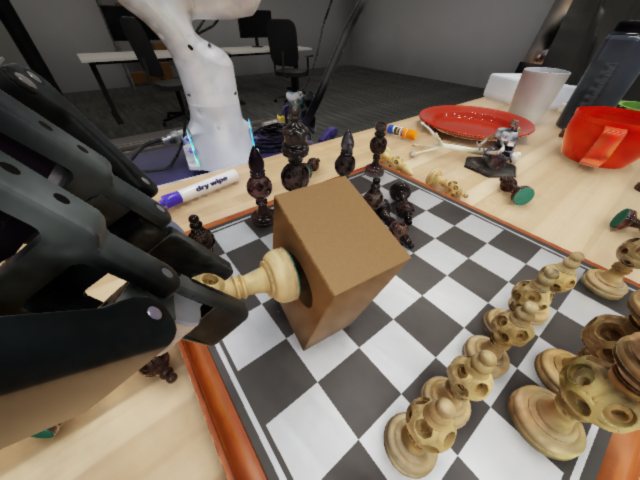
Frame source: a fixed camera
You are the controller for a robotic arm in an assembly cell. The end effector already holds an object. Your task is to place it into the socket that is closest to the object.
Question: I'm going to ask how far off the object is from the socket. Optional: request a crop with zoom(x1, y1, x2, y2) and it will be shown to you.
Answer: zoom(190, 200, 330, 340)
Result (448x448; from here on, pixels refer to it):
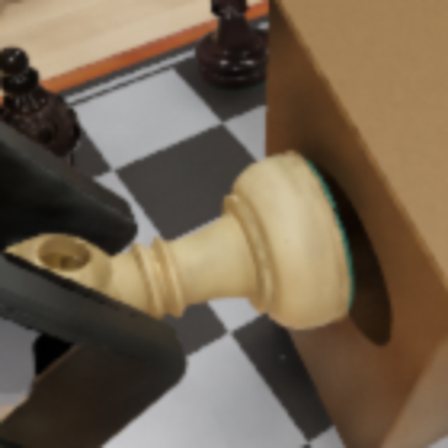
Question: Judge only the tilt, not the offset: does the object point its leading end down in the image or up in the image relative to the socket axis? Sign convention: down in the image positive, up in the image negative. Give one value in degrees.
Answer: 5
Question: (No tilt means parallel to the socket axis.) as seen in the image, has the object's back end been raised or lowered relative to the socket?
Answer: it's been raised.
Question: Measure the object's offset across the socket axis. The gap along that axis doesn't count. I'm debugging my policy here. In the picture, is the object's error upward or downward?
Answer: Upward
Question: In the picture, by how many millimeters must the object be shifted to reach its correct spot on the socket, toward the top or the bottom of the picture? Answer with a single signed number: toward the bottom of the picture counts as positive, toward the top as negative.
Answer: +4.8 mm
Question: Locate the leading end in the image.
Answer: x=317, y=234
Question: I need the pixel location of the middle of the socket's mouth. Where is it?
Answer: x=344, y=254
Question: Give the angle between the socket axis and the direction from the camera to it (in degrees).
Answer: 75°
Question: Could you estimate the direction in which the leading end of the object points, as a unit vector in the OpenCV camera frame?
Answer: [0.86, -0.23, 0.45]
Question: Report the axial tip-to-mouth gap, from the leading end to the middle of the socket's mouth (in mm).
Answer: 3.6 mm
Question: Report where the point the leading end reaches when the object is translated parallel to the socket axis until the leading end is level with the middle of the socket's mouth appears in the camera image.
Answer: x=336, y=226
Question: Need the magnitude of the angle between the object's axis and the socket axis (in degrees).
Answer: 6°
